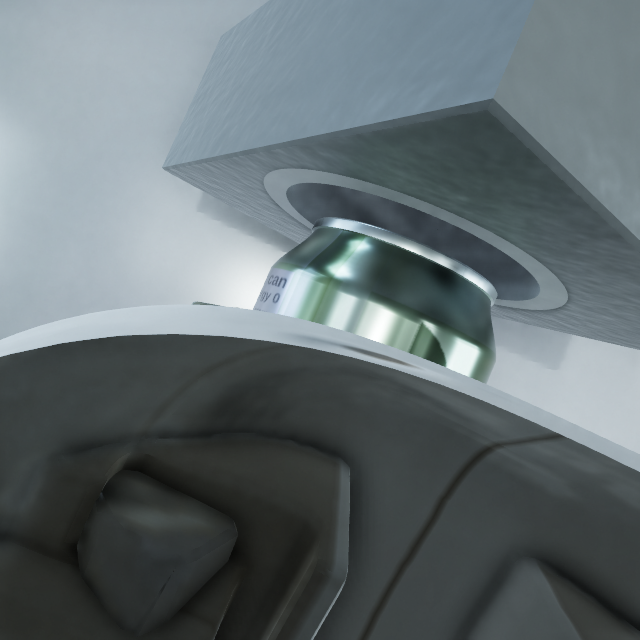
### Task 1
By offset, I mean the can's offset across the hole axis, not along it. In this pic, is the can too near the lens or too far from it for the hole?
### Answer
Too far
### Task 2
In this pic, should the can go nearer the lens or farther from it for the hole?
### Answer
Nearer
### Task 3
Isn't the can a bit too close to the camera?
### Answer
No
